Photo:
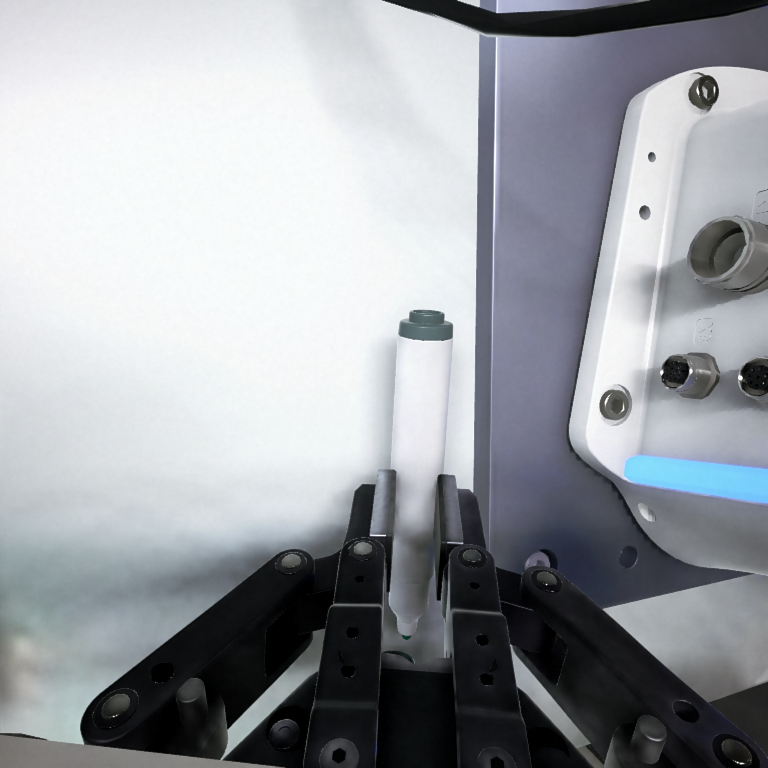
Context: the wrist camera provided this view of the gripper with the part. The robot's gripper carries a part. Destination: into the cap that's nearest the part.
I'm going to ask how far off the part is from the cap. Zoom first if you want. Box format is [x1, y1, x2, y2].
[310, 550, 460, 700]
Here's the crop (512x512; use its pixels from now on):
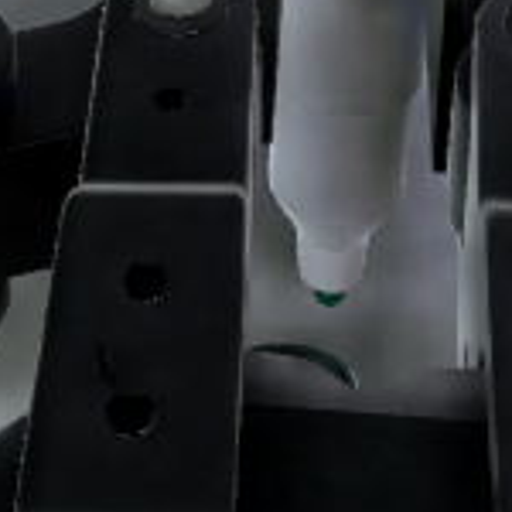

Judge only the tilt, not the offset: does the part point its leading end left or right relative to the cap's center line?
Left

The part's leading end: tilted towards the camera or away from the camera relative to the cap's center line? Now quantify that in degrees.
Away, 11°
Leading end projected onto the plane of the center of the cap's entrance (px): (330, 386)
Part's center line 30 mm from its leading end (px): (343, 69)

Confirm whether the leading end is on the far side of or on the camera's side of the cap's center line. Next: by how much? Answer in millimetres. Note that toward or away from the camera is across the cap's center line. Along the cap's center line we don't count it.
Camera's side, 0.2 mm
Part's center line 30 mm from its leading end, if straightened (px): (323, 43)
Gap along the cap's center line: 9.9 mm
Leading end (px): (328, 301)

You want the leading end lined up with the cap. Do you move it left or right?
Left

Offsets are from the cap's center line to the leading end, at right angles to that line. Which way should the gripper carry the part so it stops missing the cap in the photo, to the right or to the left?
It should carry it to the left.
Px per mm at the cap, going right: 8.8
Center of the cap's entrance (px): (283, 385)
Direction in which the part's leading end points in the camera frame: [-0.04, 0.96, 0.27]
